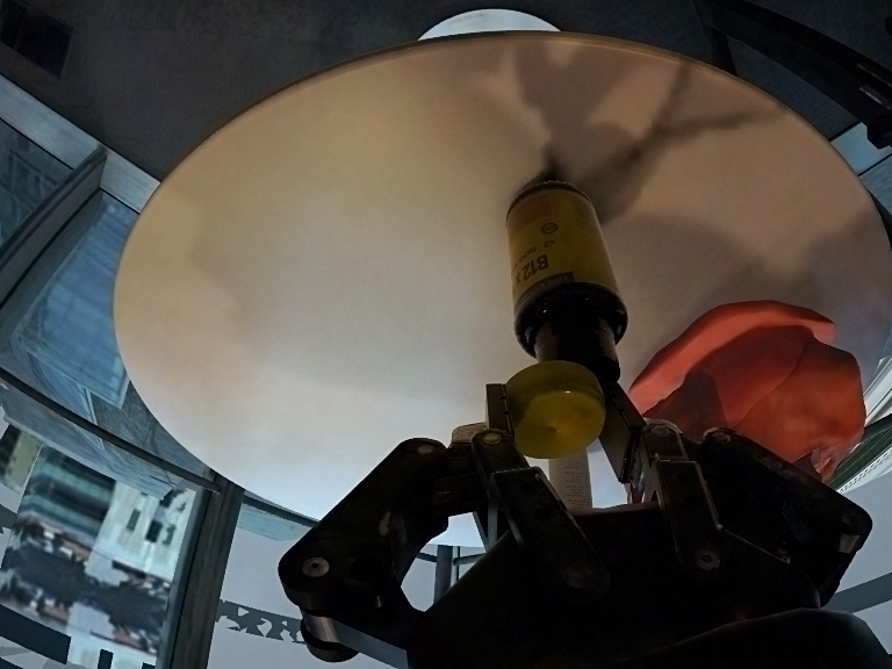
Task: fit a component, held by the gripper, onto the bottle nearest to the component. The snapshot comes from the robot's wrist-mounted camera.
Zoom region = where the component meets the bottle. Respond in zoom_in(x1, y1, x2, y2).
zoom_in(430, 230, 690, 490)
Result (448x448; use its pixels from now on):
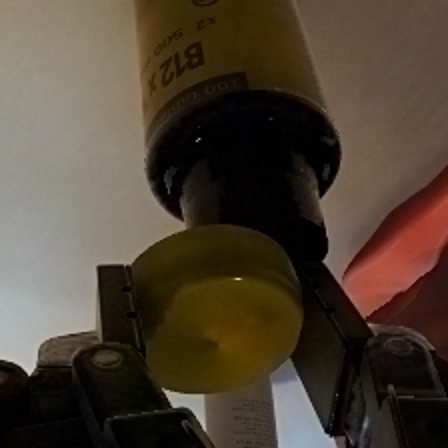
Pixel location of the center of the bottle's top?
[259, 256]
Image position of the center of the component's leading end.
[206, 292]
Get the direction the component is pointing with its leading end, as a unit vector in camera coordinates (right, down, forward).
[0.02, -0.60, 0.80]
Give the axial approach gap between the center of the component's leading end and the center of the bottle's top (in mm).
7.9 mm
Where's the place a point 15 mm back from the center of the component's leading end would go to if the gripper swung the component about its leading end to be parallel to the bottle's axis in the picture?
[211, 353]
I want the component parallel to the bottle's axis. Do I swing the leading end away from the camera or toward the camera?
Toward
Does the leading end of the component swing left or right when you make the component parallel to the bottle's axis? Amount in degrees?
Right, 6°
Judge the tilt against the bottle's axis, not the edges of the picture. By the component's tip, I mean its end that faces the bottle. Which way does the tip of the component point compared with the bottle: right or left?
Left
